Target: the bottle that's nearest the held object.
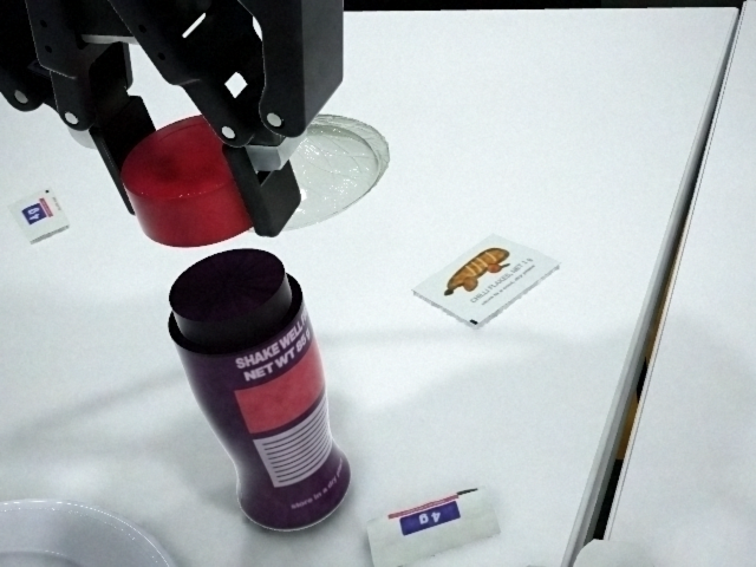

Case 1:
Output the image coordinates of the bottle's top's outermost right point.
(283, 264)
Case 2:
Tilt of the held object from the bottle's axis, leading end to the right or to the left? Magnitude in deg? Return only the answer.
Right, 1°
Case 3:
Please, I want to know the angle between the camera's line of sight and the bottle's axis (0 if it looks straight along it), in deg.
56°
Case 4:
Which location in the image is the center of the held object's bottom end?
(211, 201)
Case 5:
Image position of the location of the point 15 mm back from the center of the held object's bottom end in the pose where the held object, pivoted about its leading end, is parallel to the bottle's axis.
(198, 163)
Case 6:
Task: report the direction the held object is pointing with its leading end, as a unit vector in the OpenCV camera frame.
[0.19, 0.75, 0.63]
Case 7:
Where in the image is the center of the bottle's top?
(226, 283)
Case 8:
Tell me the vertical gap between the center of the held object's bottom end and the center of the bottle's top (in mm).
32.7 mm
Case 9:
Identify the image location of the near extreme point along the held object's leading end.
(224, 241)
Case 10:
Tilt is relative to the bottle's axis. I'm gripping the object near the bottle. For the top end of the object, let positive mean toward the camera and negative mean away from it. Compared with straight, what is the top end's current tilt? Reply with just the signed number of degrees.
3
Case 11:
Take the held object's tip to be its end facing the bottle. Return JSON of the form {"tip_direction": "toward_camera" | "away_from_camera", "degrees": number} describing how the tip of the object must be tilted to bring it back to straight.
{"tip_direction": "toward_camera", "degrees": 3}
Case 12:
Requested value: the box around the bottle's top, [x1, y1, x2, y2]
[170, 248, 284, 322]
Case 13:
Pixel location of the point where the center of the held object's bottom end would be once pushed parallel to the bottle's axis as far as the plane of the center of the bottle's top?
(236, 278)
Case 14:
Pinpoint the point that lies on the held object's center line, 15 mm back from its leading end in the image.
(197, 164)
